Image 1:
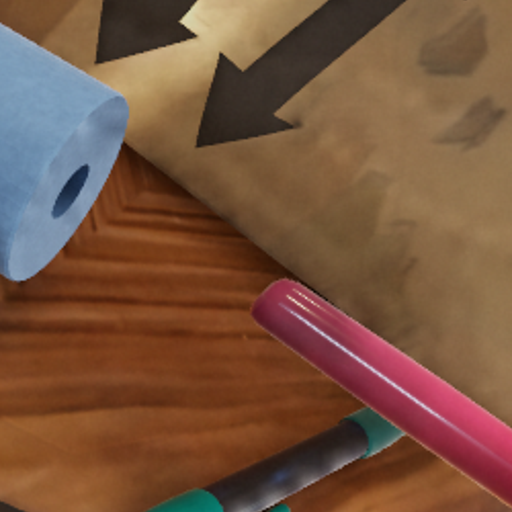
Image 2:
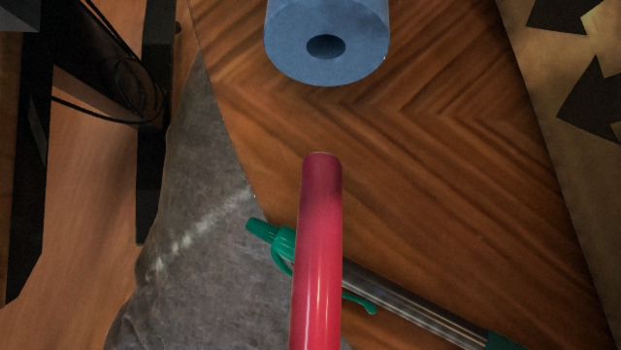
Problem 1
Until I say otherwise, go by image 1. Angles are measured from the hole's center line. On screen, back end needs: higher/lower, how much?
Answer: Higher, 4°

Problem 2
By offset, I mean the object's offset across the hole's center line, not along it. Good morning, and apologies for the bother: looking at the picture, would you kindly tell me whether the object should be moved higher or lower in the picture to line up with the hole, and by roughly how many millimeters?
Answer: Lower, by 1.9 mm

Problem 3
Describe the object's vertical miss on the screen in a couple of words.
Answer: Too far up

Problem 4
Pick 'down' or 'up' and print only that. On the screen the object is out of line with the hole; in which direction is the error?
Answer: up

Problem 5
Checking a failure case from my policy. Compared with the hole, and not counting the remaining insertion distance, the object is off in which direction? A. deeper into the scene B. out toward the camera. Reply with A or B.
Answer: B

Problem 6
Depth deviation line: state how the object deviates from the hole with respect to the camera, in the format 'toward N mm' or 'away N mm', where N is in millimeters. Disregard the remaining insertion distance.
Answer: toward 1.2 mm

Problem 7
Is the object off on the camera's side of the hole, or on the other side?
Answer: the camera's side

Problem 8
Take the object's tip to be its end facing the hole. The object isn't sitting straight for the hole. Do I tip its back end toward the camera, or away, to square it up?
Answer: Toward

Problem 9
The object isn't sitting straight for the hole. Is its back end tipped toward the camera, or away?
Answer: Away

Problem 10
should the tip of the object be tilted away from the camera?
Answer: yes
